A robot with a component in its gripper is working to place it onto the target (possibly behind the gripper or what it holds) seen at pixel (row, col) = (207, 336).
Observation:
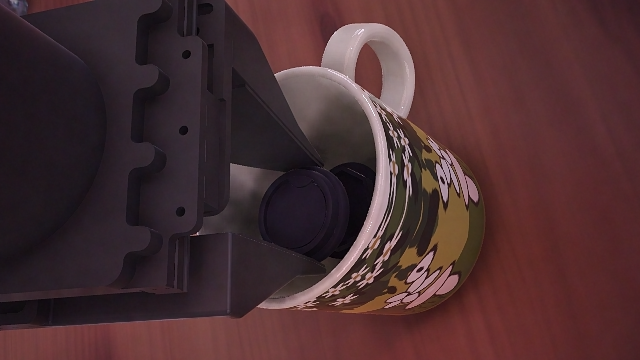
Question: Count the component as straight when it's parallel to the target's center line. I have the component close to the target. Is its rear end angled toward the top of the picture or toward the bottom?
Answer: Top
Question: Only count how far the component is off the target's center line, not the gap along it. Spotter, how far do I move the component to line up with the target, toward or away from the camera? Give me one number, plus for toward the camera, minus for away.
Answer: +4.2 mm
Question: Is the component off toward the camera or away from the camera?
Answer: away from the camera
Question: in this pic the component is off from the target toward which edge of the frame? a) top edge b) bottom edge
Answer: b
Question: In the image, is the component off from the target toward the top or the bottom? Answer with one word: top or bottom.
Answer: bottom
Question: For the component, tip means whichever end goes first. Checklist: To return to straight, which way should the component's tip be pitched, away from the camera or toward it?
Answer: The tip should be pitched 6° toward the camera.
